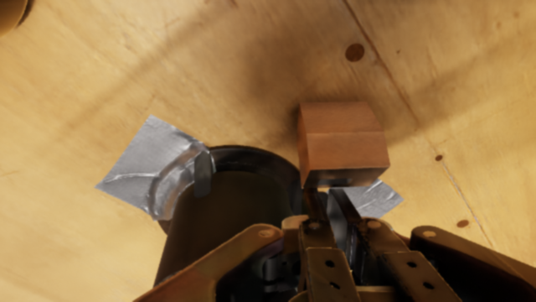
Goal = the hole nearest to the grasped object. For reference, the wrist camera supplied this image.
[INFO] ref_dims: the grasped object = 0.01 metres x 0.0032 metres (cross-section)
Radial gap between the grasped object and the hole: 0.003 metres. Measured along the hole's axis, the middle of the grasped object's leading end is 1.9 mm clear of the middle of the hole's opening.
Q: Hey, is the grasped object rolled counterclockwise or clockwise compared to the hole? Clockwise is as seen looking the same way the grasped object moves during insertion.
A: Counterclockwise
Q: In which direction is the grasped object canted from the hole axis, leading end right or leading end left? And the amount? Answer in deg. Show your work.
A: Leading end at [320, 192]
10 mm back along its center line: [321, 211]
If it were straight, that would be at [322, 210]
The difference has a component of 1.2 px left
At about 1.96 px/mm, that's 1.2 / 1.96 = 0.6 mm
Its tail end leans asin(0.6 / 10) = 3° that way, so its leading end points right
Answer: Right, 3°
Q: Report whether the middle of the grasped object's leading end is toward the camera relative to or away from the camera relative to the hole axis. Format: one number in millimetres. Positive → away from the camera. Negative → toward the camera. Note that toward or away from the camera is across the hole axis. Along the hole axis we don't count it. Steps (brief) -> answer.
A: Leading end at [320, 192], hole at [334, 181]
Gap along the axis ≈ 1.9 mm
Pushed straight in, it lands at [319, 188]
Its miss has a component of 5.3 px away from the camera
Scale that way ≈ 0.53 px/mm
Offset = 5.3 / 0.53 = 10.0 mm
Answer: 10.0
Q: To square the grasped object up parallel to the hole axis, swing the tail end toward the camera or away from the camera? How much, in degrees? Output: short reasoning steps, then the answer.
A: If it were straight, the grasped object would be seen about 75° from end-on
It's seen about 76° from end-on
Its tail end leans 76 - 75 = 1° away from the camera, so its leading end points toward the camera
Answer: Toward, 1°
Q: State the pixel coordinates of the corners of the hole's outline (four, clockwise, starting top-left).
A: [320, 179], [352, 178], [347, 183], [317, 185]
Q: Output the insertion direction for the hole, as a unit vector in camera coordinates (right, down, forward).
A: [-0.05, -0.92, 0.38]
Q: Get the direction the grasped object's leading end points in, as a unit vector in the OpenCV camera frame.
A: [0.01, -0.93, 0.37]
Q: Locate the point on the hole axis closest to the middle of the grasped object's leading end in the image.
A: [334, 185]
